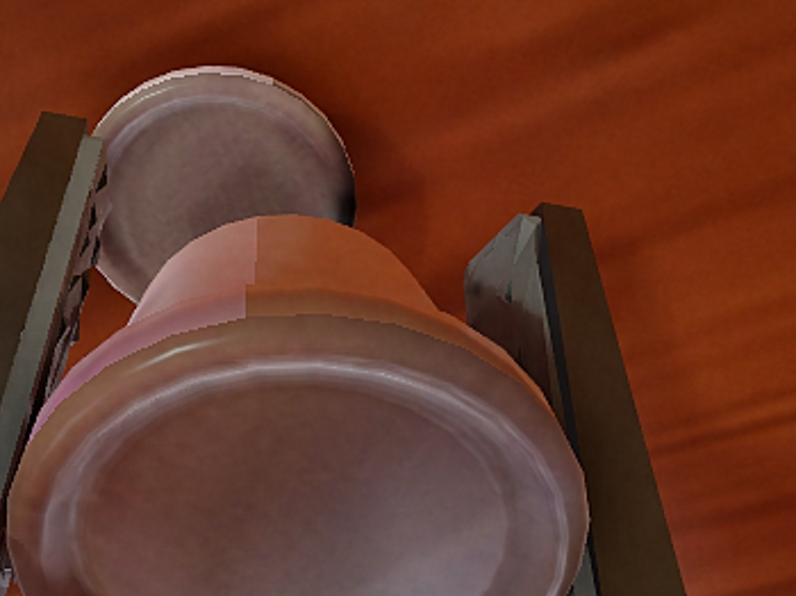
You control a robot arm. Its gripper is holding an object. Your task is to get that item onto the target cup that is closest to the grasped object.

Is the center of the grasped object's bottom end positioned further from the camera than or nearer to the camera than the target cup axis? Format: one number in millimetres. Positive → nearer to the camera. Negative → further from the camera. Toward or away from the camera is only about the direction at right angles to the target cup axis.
1.4

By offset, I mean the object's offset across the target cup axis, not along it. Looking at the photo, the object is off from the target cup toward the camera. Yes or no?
Yes

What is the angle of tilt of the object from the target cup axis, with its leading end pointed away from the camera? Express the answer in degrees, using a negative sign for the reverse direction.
0

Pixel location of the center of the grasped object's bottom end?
(282,339)

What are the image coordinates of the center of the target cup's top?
(214,213)

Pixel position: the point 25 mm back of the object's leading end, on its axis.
(295,557)

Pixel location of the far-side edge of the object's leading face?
(272,450)

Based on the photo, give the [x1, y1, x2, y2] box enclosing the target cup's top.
[72, 75, 358, 331]

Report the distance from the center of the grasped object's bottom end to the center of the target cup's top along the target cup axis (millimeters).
30.2 mm

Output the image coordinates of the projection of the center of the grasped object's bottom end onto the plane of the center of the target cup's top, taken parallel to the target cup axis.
(277,208)

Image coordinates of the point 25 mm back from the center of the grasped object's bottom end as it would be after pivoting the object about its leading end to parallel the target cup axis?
(290,557)

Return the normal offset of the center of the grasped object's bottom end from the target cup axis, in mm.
9.0 mm
